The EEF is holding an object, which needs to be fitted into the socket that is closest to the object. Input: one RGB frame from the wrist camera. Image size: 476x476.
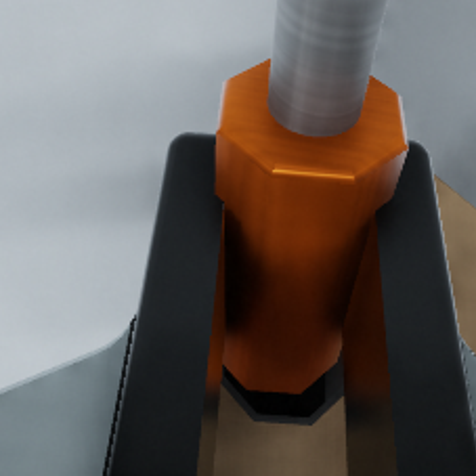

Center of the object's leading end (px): (275, 338)
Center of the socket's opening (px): (285, 356)
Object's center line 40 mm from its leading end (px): (314, 104)
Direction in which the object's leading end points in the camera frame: [-0.08, 0.64, 0.76]
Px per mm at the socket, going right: 6.8
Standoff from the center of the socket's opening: 10 mm
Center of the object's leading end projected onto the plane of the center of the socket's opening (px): (268, 365)

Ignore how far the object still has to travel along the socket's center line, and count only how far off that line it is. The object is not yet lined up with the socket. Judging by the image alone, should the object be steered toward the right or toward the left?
Toward the right

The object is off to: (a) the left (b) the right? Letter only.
a

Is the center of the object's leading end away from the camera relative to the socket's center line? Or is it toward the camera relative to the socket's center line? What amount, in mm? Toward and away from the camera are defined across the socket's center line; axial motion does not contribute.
Toward, 2 mm

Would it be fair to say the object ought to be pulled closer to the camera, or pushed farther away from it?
pushed

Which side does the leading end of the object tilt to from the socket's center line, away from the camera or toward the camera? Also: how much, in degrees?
Toward, 6.2 degrees

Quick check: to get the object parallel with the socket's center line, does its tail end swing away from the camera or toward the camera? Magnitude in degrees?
Toward, 6.2 degrees
